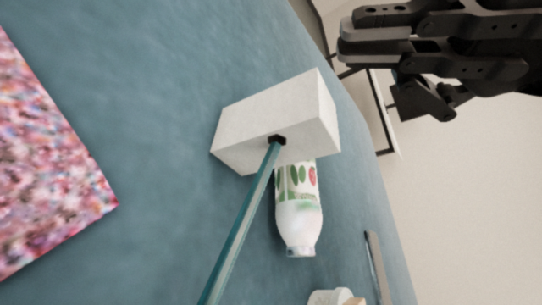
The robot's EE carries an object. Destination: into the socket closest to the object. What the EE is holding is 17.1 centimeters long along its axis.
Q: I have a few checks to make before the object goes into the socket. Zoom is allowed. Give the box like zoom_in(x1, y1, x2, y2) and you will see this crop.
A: zoom_in(240, 110, 340, 210)
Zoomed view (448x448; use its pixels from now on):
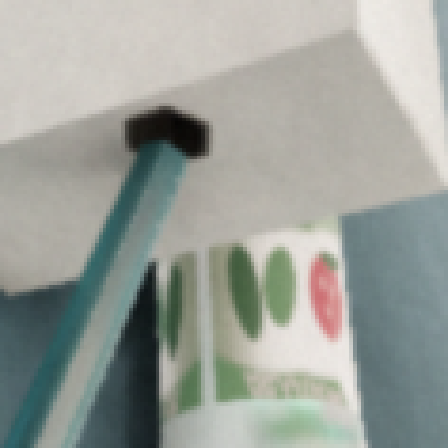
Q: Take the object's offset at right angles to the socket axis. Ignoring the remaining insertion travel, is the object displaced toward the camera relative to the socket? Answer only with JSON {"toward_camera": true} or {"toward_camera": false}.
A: {"toward_camera": false}
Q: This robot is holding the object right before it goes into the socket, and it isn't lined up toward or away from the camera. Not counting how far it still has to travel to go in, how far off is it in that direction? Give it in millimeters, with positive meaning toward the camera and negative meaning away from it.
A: -2 mm
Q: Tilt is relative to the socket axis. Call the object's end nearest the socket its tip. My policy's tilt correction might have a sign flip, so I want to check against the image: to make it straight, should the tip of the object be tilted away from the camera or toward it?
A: The tip should be tilted toward the camera.
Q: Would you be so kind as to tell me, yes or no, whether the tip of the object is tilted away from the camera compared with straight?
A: Yes
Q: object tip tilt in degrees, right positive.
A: 14
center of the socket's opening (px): [167, 137]
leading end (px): [164, 157]
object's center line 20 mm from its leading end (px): [116, 269]
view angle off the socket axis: 52 deg
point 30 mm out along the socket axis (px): [149, 336]
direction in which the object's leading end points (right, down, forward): [0.31, -0.71, 0.63]
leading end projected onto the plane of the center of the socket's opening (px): [165, 148]
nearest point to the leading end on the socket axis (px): [166, 146]
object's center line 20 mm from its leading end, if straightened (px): [152, 284]
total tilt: 15 deg
